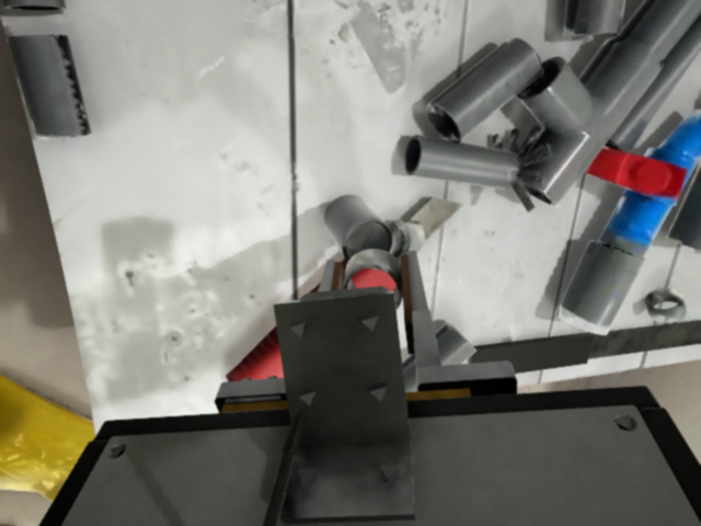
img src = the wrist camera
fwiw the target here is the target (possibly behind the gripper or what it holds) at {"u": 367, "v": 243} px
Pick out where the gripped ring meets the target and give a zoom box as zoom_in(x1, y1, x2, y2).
zoom_in(280, 210, 440, 370)
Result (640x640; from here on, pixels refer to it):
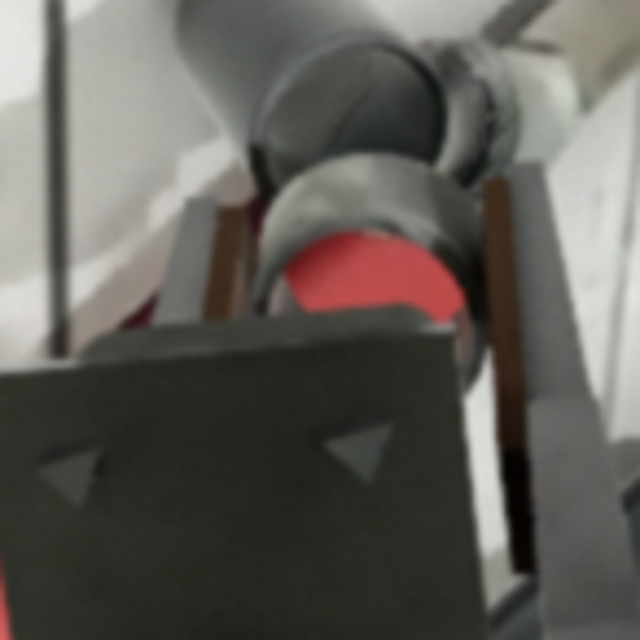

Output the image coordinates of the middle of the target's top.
x=350, y=133

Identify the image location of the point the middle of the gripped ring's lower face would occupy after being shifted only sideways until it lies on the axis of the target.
x=387, y=175

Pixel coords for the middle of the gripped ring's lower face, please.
x=377, y=255

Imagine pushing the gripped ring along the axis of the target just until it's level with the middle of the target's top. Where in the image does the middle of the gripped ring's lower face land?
x=341, y=210

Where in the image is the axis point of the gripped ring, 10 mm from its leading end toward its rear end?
x=373, y=291

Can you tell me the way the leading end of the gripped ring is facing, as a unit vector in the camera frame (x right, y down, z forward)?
[0.09, -0.37, 0.93]

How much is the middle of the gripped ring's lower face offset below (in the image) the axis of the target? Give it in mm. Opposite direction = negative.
+9.7

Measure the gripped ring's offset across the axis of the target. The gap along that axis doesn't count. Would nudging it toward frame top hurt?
No

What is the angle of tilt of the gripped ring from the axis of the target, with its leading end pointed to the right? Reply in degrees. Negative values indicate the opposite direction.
+21
